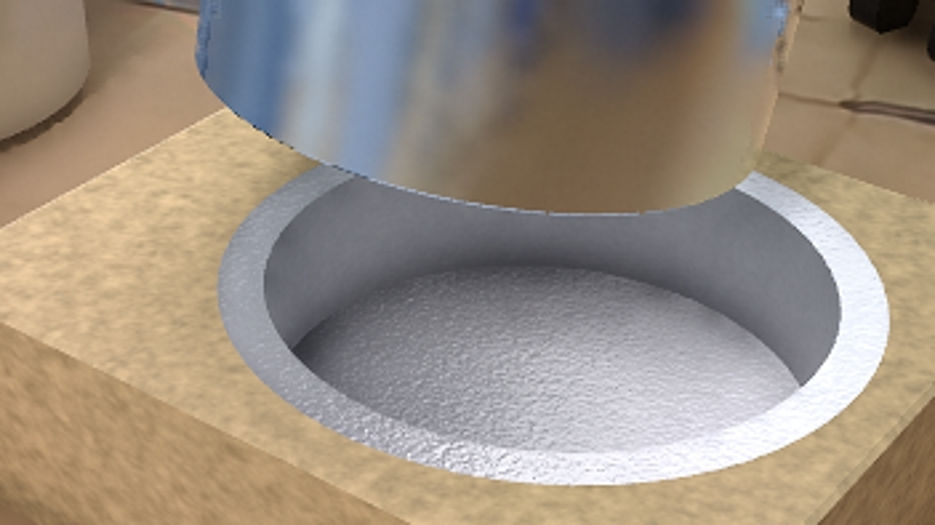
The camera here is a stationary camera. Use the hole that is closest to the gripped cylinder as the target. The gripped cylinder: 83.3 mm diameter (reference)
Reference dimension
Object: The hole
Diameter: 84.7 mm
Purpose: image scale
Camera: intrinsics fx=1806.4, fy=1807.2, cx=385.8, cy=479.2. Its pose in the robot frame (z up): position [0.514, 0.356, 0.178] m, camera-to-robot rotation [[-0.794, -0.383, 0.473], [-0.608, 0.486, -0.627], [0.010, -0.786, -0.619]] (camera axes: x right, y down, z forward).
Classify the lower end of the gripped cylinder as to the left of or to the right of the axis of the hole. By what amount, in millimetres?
12 mm left

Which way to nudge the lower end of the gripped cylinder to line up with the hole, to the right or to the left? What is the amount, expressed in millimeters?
12 mm right
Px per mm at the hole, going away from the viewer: 3.6

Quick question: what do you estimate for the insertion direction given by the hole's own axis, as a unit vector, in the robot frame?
[0.00, 0.00, -1.00]
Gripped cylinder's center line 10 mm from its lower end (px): (491, 25)
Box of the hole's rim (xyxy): [265, 144, 839, 451]

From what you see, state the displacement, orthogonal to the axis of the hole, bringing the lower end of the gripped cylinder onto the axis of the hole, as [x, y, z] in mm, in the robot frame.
[-17.6, 5.1, 0.0]

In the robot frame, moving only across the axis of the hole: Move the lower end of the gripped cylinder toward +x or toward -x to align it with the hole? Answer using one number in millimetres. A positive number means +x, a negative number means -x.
-18
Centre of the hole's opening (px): (550, 279)
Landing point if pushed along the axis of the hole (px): (472, 227)

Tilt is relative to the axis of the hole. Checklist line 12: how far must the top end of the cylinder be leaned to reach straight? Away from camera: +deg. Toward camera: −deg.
-6°
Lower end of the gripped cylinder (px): (478, 91)
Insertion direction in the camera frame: [-0.01, 0.79, 0.62]

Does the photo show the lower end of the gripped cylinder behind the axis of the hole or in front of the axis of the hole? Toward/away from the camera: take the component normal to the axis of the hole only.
Behind

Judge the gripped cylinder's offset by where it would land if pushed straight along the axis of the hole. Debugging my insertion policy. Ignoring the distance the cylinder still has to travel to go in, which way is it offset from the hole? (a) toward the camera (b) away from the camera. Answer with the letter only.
b
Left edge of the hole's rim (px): (265, 263)
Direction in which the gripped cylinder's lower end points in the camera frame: [-0.16, 0.83, 0.54]
